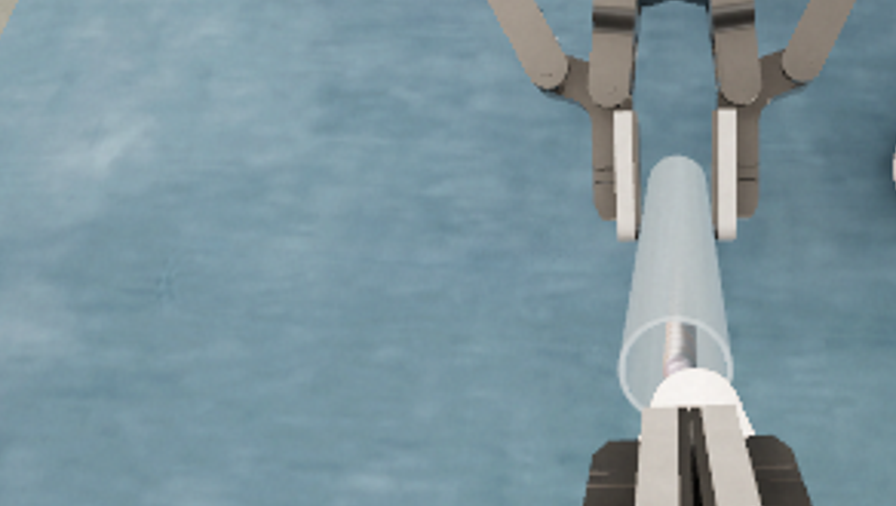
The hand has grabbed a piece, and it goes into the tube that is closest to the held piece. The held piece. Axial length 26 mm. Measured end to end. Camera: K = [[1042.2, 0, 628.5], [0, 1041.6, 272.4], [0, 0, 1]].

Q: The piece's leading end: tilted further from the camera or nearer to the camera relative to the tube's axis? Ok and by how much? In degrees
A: Nearer, 2°
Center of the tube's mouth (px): (675, 371)
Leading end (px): (695, 407)
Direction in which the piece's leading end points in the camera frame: [0.04, -0.28, 0.96]
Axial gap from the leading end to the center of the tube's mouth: 10.6 mm
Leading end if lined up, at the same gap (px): (675, 392)
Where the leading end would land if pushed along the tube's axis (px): (694, 386)
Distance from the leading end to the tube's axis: 4.5 mm
